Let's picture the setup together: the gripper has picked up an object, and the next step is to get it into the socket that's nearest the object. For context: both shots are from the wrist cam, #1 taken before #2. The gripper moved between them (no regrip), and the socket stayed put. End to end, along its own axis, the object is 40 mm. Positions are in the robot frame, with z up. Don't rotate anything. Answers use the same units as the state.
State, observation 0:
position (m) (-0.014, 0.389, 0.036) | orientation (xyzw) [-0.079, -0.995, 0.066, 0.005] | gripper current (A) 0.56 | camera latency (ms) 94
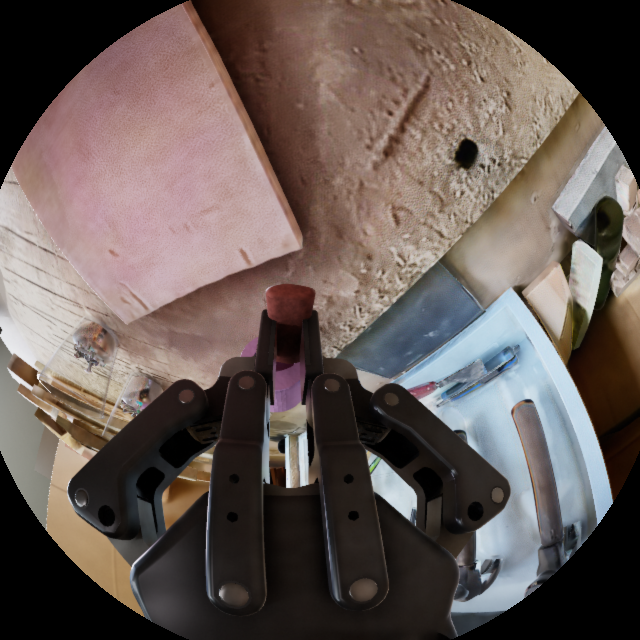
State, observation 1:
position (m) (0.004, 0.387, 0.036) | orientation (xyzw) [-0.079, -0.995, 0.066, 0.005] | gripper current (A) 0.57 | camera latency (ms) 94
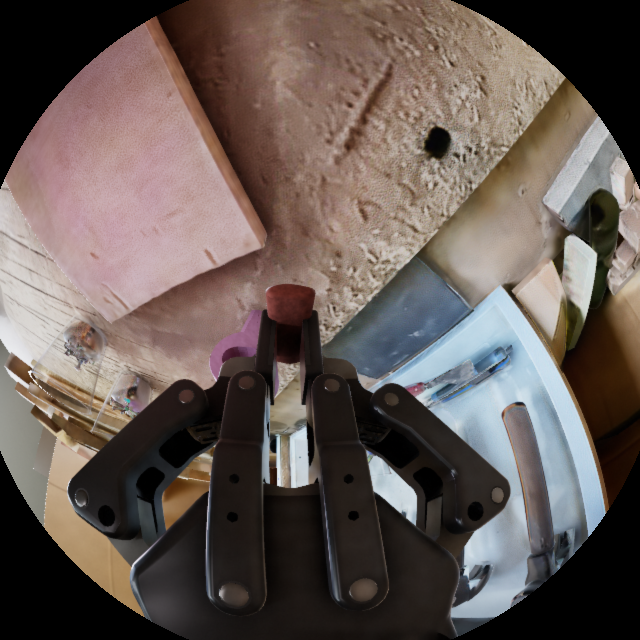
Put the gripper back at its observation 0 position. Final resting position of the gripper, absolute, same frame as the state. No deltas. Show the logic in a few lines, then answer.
Now at (0.004, 0.387, 0.036)
Move by (-0.018, 0.002, 0.000)
x: 0.004 - 0.018 = -0.014
y: 0.387 + 0.002 = 0.389
z: 0.036 + 0.000 = 0.036
Answer: (-0.014, 0.389, 0.036)

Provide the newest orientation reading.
[-0.079, -0.995, 0.066, 0.005]

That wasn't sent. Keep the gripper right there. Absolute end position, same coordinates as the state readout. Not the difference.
(0.004, 0.387, 0.036)
